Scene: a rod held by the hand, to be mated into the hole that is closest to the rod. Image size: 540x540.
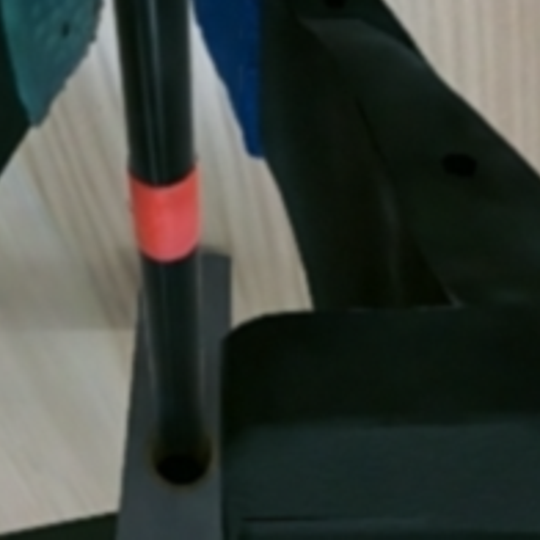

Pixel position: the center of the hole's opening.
(181, 451)
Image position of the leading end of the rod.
(181, 428)
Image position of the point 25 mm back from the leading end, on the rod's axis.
(177, 376)
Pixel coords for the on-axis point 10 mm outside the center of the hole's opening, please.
(183, 428)
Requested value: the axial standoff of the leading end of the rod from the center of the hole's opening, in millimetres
2.4
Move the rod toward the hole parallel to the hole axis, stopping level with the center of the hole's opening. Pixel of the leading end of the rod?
(180, 434)
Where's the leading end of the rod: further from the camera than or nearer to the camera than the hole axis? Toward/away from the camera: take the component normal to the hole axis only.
Further
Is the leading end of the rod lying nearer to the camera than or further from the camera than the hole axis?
Further
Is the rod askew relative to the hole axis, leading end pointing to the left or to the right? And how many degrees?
4° right
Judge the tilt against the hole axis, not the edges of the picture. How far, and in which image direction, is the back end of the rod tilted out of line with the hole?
4° to the left
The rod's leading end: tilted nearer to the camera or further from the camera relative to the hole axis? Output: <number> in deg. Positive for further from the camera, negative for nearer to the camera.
4
